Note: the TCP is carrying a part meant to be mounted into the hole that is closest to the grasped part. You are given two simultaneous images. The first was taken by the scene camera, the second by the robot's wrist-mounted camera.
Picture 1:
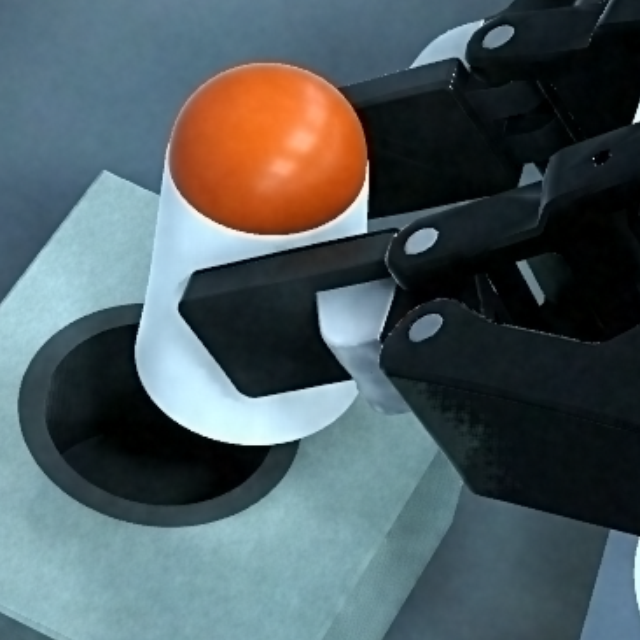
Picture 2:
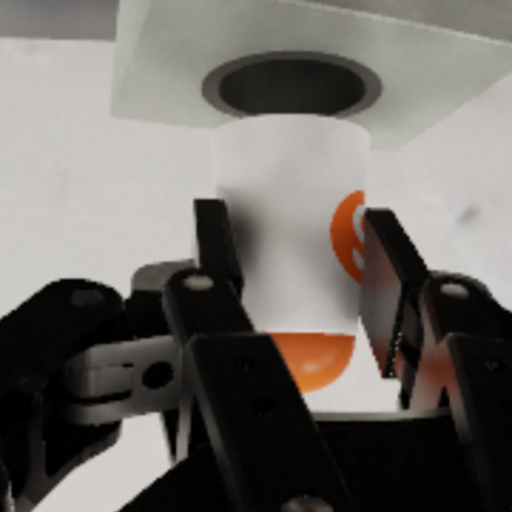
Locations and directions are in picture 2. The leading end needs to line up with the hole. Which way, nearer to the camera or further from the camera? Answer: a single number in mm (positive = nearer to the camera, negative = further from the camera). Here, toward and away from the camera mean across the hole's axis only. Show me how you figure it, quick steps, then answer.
Picture 2: leading end at (290, 138), hole at (291, 91)
Picture 1: leading end at (250, 355), hole at (160, 412)
Let g be the gap along the axis, d the offset away from picture 2's camera, and s the offset to the right in picture 2
s ≈ -0.4 mm
In picture 2 it looks 10.8 mm out along the axis: 0.91 g + 0.4 d = 10.8
In picture 1 it looks 12.6 mm across the axis (right is positive): -1.0 d = 12.6
Solving: g = 17.4 mm, d = -12.6 mm
So: -12.6

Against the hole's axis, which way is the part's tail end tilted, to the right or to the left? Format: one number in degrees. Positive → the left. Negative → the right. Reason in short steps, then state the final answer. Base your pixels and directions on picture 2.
Leading end at (290, 138)
50 mm back along its center line: (286, 360)
If it were straight, that would be at (288, 360)
The difference has a component of 1.9 px to the left
At about 4.65 px/mm, that's 1.9 / 4.65 = 0.4 mm
Its tail end leans asin(0.4 / 50) = 0° that way
So: 0

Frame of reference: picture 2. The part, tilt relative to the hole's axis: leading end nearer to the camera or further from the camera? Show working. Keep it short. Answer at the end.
If it were straight, the part would be seen about 70° from end-on
It's seen about 73° from end-on
Its tail end leans 73 - 70 = 3° further from the camera, so its leading end points nearer to the camera
So: nearer

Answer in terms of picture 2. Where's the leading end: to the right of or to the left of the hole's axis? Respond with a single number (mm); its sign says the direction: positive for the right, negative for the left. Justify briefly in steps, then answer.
Leading end at (290, 138), hole at (291, 91)
Gap along the axis ≈ 17.3 mm
Pushed straight in, it lands at (290, 70)
Its miss has a component of 1.5 px to the left
Scale that way ≈ 4.08 px/mm
Offset = 1.5 / 4.08 = 0.4 mm
So: -0.4

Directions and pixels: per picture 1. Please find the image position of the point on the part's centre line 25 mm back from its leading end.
(260, 249)

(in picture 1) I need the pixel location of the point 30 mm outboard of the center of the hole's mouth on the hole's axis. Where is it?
(179, 292)

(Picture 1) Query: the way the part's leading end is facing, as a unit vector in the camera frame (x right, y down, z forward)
[-0.08, 0.66, 0.75]

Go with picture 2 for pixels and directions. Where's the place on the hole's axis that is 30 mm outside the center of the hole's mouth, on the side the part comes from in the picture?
(292, 207)

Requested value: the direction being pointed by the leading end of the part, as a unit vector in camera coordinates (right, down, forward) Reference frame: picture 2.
[0.04, -0.97, 0.25]

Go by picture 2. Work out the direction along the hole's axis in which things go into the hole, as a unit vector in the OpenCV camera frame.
[0.04, -0.95, 0.31]

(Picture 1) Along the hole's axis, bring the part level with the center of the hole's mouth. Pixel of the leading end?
(238, 423)

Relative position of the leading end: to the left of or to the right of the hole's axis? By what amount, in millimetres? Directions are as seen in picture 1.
12.6 mm right
